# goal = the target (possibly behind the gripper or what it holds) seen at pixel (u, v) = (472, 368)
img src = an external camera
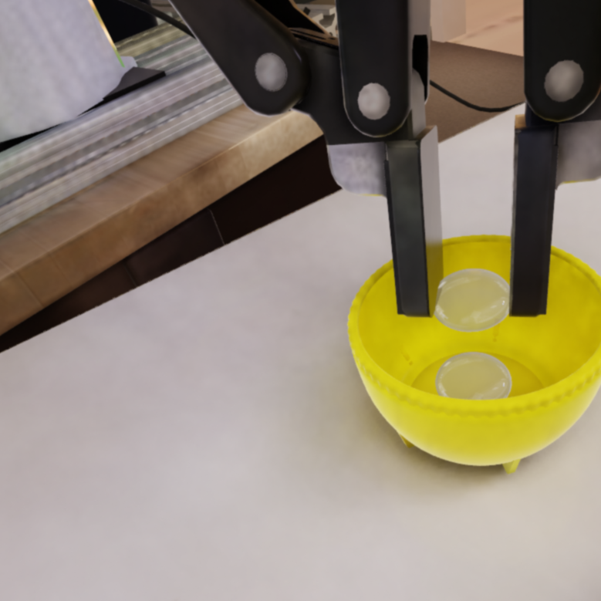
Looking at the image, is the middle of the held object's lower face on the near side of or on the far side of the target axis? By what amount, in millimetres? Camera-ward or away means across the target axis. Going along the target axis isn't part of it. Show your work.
Bottom at (471, 307), target at (472, 368)
Gap along the axis ≈ 19.5 mm
Pushed straight on, it lands at (471, 364)
Its miss has a component of 4.6 px to the far side
Scale that way ≈ 2.79 px/mm
Offset = 4.6 / 2.79 = 1.6 mm
Answer: far side, 1.6 mm
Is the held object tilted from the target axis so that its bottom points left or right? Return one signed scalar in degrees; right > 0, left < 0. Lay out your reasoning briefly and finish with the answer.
Bottom at (471, 307)
10 mm back along its center line: (470, 273)
If it were straight, that would be at (470, 274)
The difference has a component of 0.2 px left
At about 4.58 px/mm, that's 0.2 / 4.58 = 0.0 mm
Its top leans asin(0.0 / 10) = 0° that way
Answer: 0
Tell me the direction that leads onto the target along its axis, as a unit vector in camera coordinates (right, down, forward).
[0.17, 0.69, 0.70]
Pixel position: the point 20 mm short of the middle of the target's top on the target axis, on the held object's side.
(472, 310)
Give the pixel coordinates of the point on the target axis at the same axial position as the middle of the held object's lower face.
(472, 312)
